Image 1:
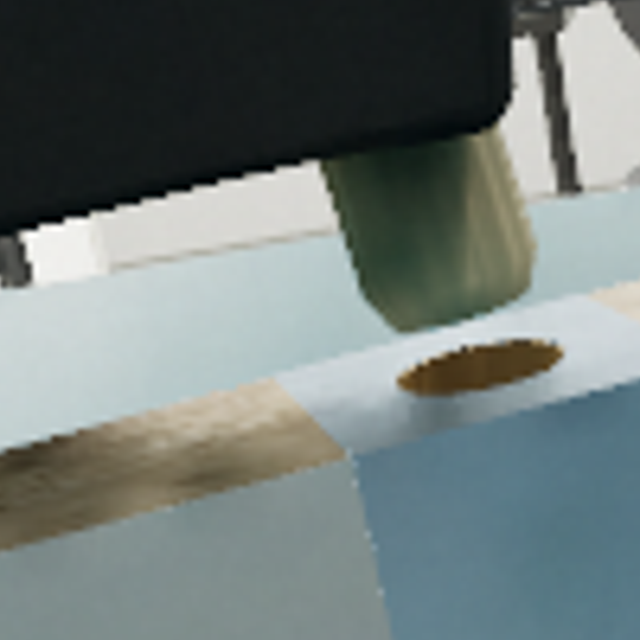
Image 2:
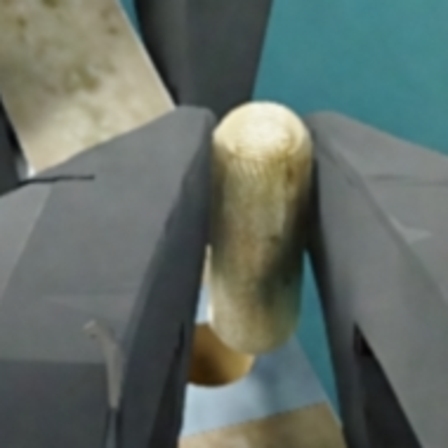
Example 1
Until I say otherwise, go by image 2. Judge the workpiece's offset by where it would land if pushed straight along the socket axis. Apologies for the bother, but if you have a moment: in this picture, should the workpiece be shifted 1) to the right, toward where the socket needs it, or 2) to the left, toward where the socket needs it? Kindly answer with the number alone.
2
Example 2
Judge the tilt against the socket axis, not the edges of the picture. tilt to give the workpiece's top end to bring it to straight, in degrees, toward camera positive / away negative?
-6°
